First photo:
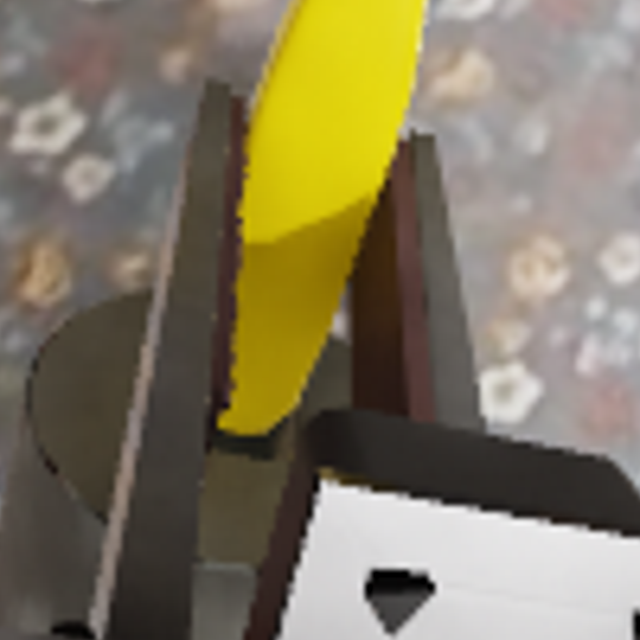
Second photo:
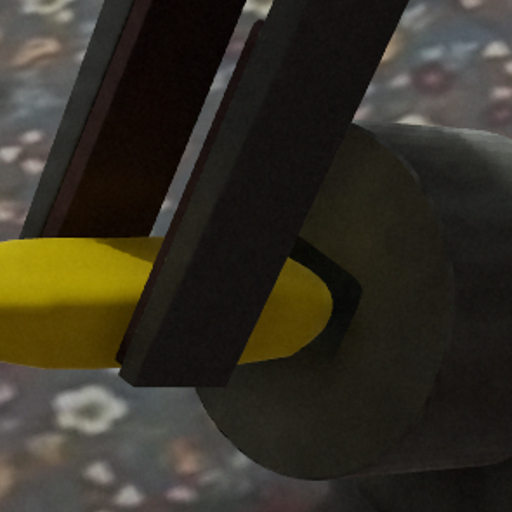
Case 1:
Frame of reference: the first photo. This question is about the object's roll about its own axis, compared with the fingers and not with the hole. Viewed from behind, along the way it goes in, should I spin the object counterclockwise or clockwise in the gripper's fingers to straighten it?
counterclockwise

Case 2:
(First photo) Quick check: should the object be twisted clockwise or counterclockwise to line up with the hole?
counterclockwise

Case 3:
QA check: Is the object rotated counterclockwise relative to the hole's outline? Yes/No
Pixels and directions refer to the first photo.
No
